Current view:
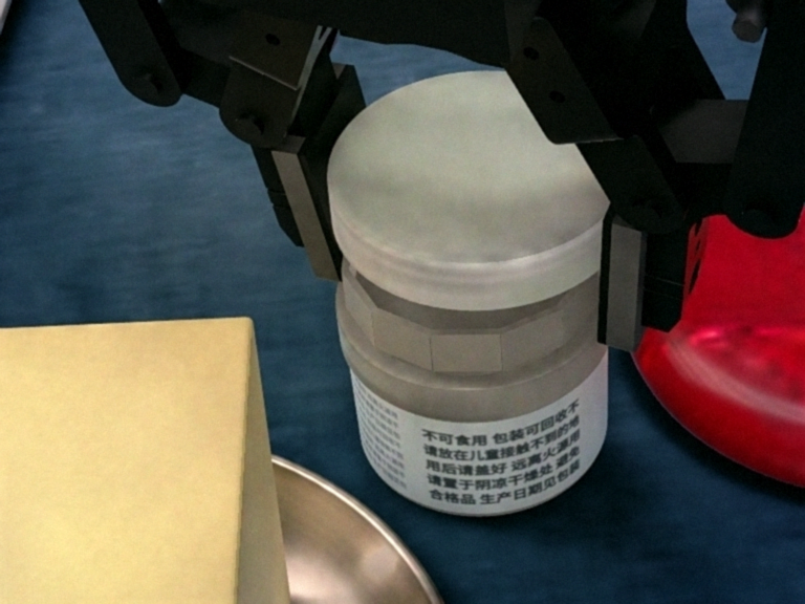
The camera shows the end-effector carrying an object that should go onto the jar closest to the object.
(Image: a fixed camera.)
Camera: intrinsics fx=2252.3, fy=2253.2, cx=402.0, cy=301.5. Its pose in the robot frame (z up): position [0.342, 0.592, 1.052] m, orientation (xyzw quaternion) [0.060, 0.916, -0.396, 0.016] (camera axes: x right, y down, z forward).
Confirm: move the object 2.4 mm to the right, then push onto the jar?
Not yet. That move goes the wrong way. Move the object 2.4 mm to the left. Then guide it straight on.
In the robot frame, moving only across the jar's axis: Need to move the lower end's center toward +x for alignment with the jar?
yes
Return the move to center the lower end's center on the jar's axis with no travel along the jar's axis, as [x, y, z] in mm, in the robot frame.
[2.4, 0.4, 0.0]
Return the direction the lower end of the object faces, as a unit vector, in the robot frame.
[0.01, 0.01, -1.00]
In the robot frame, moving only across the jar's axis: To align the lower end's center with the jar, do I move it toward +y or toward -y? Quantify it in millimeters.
0.4 mm +y
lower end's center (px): (481, 209)
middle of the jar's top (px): (470, 246)
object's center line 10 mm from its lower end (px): (479, 164)
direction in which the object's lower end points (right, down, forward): [0.06, 0.73, 0.68]
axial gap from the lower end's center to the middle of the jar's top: 7.9 mm
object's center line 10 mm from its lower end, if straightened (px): (478, 165)
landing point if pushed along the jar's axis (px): (483, 242)
